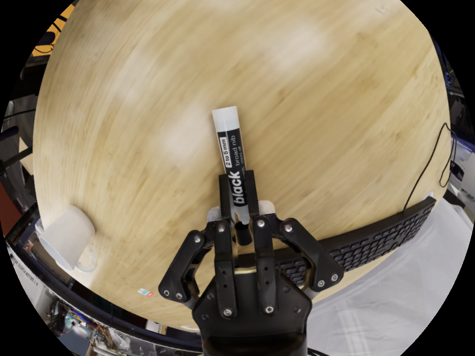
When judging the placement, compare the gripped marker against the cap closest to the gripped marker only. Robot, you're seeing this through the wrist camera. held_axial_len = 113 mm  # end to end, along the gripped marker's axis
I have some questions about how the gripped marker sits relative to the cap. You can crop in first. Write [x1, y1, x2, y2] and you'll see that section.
[210, 170, 310, 270]
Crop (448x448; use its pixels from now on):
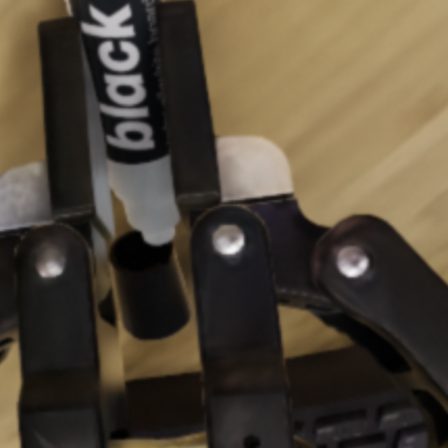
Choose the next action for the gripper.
Tilt the gripped marker's tail end 3° closer to the camera, pivoting on its leading end. Shift the gripped marker 5 mm left and 10 mm farther from the camera. Then slide it straight in.
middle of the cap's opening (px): (140, 250)
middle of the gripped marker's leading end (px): (164, 260)
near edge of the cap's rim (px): (144, 269)
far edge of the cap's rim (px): (136, 231)
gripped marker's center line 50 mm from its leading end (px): (127, 63)
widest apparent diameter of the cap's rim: 55 px
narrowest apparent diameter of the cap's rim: 38 px
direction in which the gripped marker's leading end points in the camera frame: [0.17, 0.89, 0.42]
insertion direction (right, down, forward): [0.18, 0.87, 0.47]
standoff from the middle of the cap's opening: 5 mm
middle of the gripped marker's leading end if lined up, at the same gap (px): (137, 236)
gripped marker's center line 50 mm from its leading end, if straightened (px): (123, 71)
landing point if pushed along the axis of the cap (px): (167, 274)
